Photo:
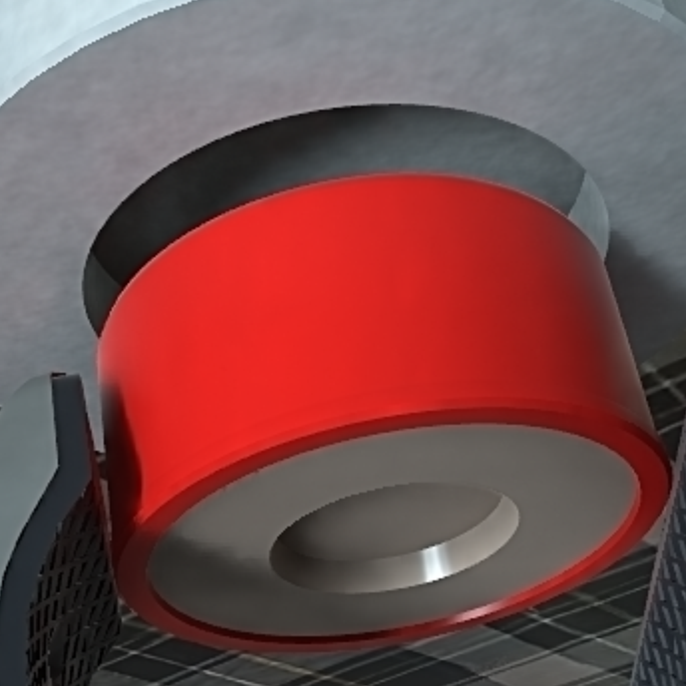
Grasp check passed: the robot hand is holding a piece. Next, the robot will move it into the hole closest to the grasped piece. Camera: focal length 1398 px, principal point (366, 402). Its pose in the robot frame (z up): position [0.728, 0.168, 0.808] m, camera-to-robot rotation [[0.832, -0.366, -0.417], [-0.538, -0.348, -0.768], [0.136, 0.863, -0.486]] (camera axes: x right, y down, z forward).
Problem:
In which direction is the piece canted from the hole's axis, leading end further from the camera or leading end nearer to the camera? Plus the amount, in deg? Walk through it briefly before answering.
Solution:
Leading end at (354, 330)
20 mm back along its center line: (388, 505)
If it were straight, that would be at (381, 507)
The difference has a component of 0.4 px nearer to the camera
At about 4.43 px/mm, that's 0.4 / 4.43 = 0.1 mm
Its rear end leans asin(0.1 / 20) = 0° that way
Answer: 0 degrees
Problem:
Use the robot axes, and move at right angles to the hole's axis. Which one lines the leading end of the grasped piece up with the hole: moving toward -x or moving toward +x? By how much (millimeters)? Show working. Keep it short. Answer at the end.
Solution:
Move to the right ≈ 0.3 mm, along [0.88, -0.48, 0.00]
Move further from the camera ≈ -3.9 mm, along [-0.48, -0.88, 0.00]
x: 0.3 × 0.88 + -3.9 × -0.48 = 2.1 mm
Answer: +x, 2.1 mm
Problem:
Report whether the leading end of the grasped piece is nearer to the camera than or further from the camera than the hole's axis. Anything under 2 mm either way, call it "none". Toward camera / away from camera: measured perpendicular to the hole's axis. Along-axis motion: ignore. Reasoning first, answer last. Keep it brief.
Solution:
Leading end at (354, 330), hole at (349, 283)
Gap along the axis ≈ 3.2 mm
Pushed straight in, it lands at (349, 305)
Its miss has a component of 21.4 px further from the camera
Scale that way ≈ 5.45 px/mm
Offset = 21.4 / 5.45 = 3.9 mm
Answer: Further
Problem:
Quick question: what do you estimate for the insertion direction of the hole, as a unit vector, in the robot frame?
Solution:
[0.00, 0.00, -1.00]
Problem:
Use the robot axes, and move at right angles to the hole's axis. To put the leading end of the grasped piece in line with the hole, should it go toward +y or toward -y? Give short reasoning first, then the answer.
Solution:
Move to the right ≈ 0.3 mm, along [0.88, -0.48, 0.00]
Move further from the camera ≈ -3.9 mm, along [-0.48, -0.88, 0.00]
y: 0.3 × -0.48 + -3.9 × -0.88 = 3.3 mm
Answer: +y
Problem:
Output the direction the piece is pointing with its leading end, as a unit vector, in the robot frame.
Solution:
[-0.03, 0.01, -1.00]
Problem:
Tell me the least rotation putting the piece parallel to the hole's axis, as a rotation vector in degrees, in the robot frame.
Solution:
[-1, -2, 0]
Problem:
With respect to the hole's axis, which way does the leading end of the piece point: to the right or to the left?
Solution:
Left
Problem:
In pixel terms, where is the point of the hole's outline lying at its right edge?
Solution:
(608, 242)
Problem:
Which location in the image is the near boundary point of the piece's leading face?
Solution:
(328, 172)
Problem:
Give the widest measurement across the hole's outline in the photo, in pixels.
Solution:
531 px
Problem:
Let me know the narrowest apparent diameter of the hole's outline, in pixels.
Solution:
301 px
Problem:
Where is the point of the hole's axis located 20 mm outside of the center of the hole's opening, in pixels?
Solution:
(377, 458)
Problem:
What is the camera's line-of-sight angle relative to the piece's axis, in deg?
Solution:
58 degrees
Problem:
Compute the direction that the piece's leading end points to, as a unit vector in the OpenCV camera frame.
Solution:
[-0.17, -0.86, 0.49]
